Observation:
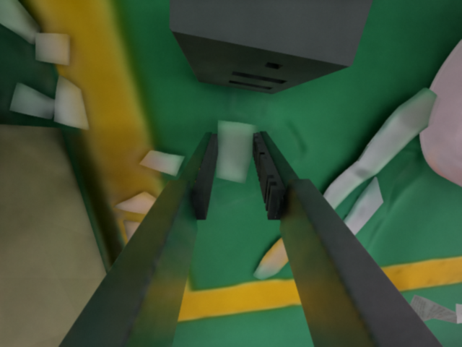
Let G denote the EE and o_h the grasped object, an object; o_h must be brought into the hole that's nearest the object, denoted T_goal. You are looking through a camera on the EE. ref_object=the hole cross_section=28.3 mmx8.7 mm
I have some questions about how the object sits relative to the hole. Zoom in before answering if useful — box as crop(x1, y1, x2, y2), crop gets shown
crop(160, 20, 360, 220)
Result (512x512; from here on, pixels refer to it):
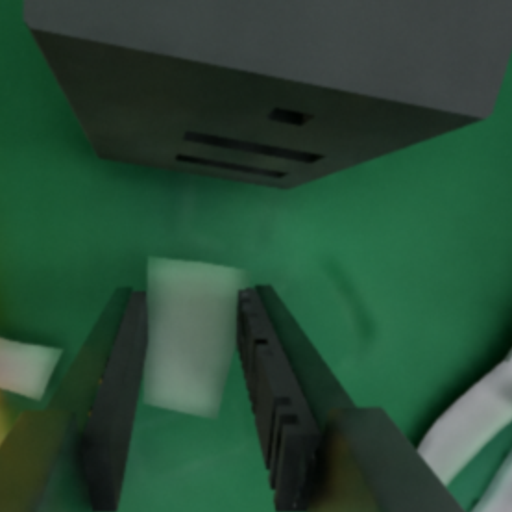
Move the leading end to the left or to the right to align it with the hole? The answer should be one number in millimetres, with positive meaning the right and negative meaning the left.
7
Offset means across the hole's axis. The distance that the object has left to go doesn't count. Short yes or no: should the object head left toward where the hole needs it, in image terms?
No
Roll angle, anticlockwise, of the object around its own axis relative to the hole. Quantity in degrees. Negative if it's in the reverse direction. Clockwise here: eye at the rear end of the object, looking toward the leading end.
11
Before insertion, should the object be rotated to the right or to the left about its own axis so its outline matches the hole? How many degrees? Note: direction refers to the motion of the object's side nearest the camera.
11 deg right
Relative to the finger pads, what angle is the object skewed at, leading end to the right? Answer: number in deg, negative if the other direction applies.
9
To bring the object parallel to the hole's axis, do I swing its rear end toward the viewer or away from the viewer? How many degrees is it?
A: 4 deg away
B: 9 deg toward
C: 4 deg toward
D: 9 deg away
A
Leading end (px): (200, 262)
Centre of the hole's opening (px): (252, 148)
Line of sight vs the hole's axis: 78 deg
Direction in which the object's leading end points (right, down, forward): [0.14, -0.96, -0.25]
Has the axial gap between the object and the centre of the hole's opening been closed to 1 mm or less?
No
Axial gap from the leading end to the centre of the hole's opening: 23 mm
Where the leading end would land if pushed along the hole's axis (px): (217, 142)
